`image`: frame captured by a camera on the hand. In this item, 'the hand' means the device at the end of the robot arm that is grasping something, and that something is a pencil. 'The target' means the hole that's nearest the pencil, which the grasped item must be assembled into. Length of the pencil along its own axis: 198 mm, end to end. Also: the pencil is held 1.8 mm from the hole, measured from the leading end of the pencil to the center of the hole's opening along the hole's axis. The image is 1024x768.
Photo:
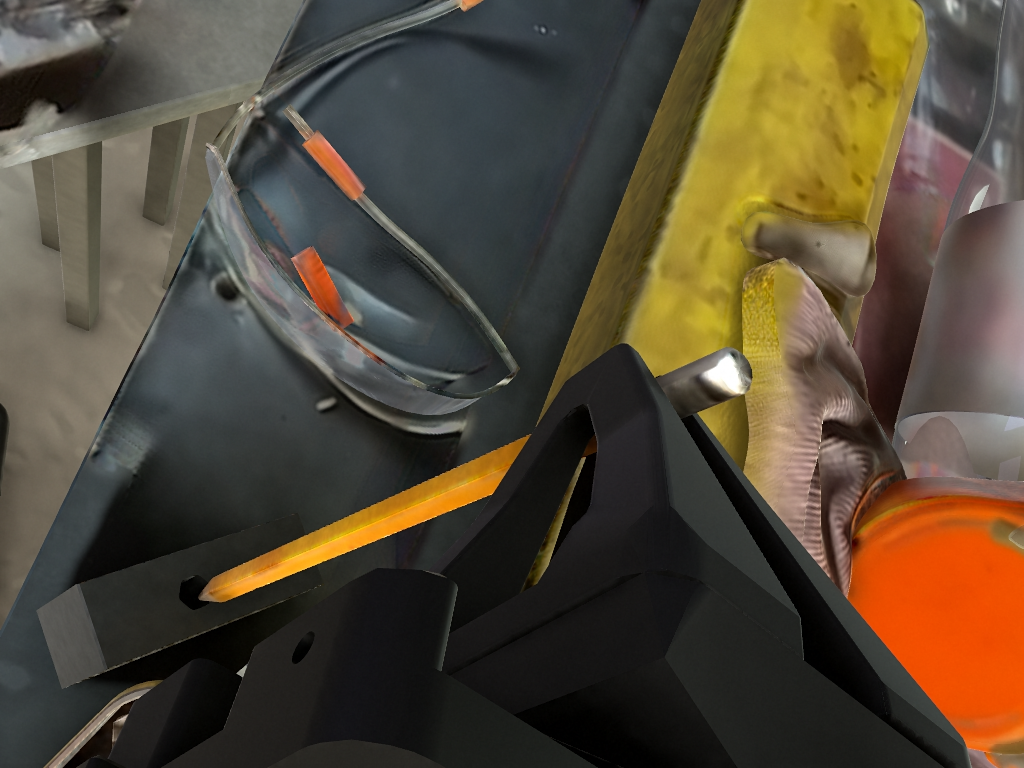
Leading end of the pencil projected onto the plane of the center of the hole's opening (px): [196, 599]
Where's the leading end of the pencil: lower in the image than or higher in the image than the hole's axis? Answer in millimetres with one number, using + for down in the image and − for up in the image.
1.9
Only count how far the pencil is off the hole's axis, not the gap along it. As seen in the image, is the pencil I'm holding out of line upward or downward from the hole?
downward
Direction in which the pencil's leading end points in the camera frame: [-0.62, 0.32, 0.71]
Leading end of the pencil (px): [199, 598]
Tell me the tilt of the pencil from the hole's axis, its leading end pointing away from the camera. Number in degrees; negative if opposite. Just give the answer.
1
